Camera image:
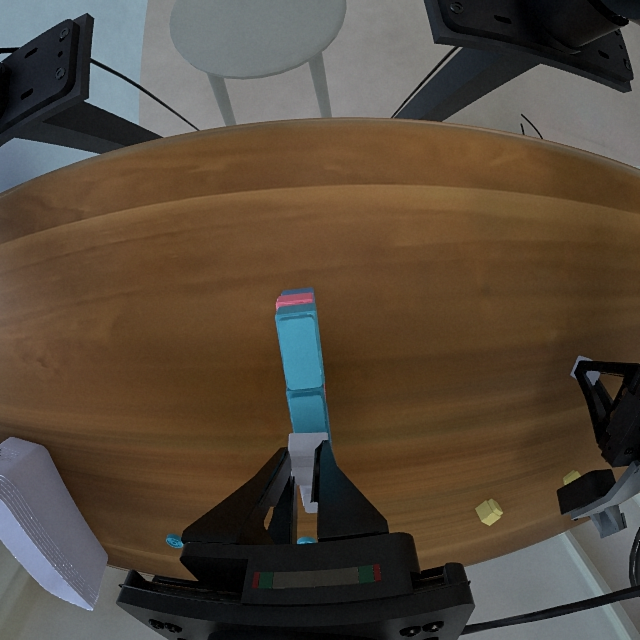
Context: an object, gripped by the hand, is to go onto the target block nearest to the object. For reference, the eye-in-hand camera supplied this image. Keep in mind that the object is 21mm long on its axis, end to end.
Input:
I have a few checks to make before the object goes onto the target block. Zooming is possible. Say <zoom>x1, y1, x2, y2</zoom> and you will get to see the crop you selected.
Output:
<zoom>230, 360, 370, 500</zoom>
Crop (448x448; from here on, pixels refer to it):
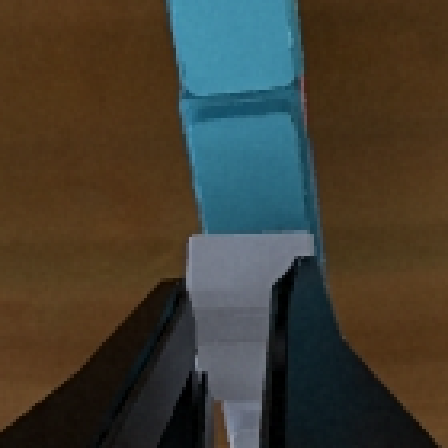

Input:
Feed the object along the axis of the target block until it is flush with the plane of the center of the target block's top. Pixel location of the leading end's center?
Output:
(253, 247)

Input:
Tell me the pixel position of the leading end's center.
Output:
(253, 270)

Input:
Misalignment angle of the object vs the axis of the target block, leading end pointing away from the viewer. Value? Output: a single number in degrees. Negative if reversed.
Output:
-12

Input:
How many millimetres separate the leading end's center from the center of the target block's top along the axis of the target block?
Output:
6.3 mm

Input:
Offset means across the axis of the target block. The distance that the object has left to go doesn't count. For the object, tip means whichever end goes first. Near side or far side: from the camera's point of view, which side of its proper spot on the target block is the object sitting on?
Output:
Far side

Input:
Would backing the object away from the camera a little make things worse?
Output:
Yes

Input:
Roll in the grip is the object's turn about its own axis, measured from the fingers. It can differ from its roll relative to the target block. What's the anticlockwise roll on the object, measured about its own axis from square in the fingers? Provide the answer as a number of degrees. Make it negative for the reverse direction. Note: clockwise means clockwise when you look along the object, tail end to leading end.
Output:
-9

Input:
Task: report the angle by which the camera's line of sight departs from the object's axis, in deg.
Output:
52

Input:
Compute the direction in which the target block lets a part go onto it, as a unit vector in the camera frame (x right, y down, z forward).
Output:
[-0.03, -0.31, 0.95]

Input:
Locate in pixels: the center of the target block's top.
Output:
(254, 211)

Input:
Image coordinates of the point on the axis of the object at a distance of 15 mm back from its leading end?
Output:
(254, 343)

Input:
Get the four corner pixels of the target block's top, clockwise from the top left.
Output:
(185, 122), (294, 111), (317, 288), (218, 298)

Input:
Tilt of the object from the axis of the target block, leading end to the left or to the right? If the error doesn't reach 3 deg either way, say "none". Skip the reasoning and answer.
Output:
none

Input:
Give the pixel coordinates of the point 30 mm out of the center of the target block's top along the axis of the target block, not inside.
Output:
(256, 330)

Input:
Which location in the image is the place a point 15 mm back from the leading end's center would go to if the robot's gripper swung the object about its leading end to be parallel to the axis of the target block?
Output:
(254, 329)

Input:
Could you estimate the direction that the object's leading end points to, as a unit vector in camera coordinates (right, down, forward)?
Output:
[-0.02, -0.50, 0.86]

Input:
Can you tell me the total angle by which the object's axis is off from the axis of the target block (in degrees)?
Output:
12

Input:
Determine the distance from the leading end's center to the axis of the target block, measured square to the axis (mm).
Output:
7.9
